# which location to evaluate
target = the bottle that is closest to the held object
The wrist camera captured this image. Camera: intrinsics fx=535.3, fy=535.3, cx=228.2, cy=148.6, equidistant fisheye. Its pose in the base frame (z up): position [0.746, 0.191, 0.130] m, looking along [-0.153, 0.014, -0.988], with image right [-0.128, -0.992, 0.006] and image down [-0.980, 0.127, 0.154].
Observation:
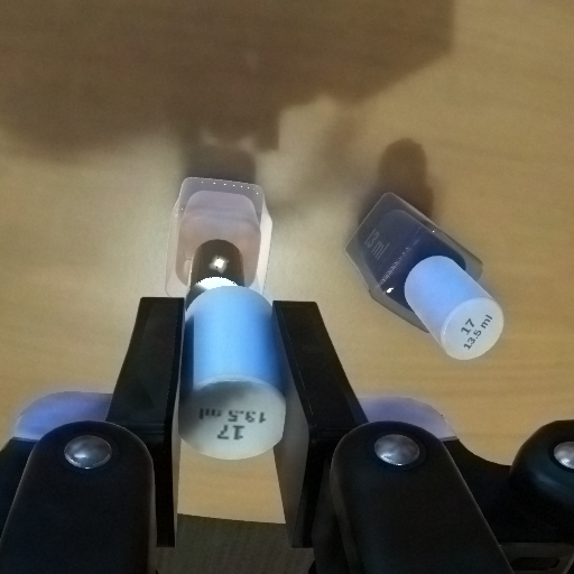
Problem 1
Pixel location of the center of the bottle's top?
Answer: (216, 305)
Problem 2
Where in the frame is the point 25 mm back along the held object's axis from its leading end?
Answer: (232, 411)
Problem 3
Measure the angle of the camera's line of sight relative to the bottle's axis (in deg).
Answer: 26 degrees
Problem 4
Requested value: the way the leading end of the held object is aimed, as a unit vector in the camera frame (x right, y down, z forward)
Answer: [-0.01, -0.21, 0.98]
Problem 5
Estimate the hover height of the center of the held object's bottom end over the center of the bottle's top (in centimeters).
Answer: 1.36 cm
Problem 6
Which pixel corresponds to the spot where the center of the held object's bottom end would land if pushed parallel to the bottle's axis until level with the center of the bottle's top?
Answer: (229, 295)
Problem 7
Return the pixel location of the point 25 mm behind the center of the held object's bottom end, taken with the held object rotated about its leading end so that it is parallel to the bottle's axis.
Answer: (231, 404)
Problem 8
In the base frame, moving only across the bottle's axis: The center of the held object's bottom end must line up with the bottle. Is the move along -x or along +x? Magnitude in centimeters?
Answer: -x, 0.21 cm
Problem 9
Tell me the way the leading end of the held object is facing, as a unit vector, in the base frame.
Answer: [0.05, 0.00, -1.00]
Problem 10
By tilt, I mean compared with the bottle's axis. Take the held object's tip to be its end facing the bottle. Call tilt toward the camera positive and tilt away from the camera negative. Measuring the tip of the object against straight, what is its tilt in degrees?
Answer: +3°
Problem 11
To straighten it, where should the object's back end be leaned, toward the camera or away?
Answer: It should be leaned toward the camera.
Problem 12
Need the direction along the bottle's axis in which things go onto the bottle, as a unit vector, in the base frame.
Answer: [0.00, 0.00, -1.00]
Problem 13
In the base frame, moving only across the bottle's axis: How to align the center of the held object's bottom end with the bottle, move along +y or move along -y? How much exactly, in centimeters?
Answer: +y, 0.32 cm
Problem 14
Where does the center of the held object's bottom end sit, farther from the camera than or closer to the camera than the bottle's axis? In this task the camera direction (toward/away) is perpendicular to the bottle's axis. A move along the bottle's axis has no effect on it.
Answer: closer
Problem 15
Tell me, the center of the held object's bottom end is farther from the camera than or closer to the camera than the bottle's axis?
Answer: closer
